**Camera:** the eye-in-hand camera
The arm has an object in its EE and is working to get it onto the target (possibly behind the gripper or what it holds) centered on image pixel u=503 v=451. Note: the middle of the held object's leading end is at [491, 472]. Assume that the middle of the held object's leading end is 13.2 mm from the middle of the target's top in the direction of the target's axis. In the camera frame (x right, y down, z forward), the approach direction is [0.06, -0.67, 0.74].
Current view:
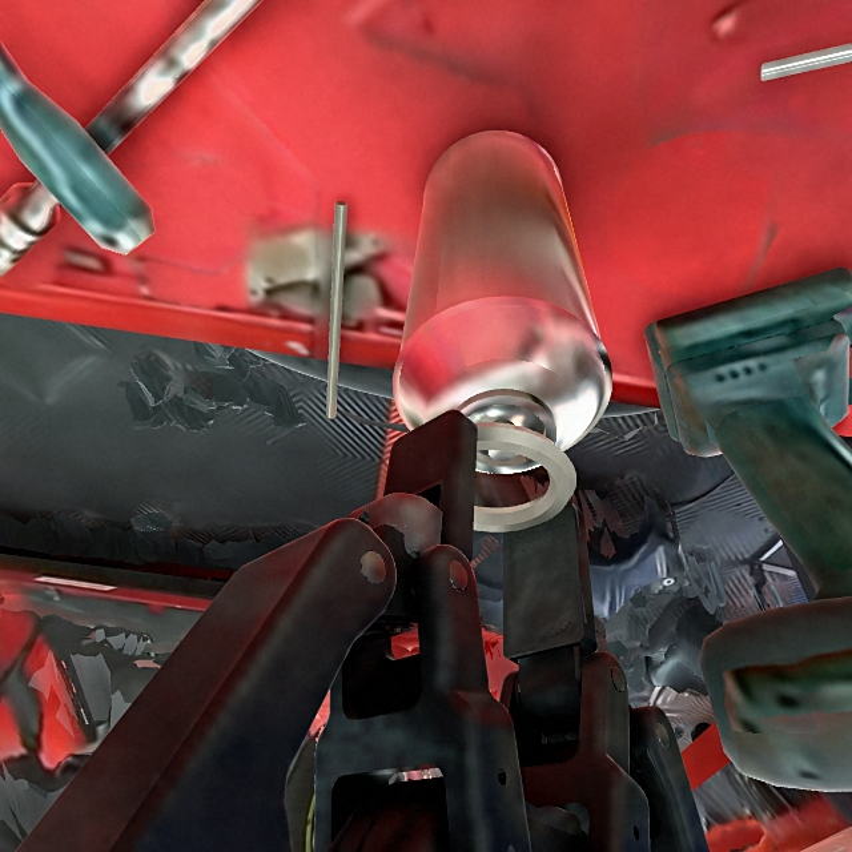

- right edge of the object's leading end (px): [572, 474]
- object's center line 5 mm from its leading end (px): [491, 488]
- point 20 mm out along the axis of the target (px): [505, 507]
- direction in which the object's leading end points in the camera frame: [0.10, -0.75, 0.65]
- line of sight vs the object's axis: 53°
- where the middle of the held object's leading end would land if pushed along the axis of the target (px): [490, 436]
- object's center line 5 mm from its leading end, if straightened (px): [492, 487]
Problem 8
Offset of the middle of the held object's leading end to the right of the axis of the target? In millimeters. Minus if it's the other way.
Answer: -3
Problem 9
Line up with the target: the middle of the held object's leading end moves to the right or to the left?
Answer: right
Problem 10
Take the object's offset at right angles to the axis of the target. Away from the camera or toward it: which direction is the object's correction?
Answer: Away from the camera.
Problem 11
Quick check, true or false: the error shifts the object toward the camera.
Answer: True
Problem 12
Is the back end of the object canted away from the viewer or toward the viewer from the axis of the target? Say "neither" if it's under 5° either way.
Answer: away
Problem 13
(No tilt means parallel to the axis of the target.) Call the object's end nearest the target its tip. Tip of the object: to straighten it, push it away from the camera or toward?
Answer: Away
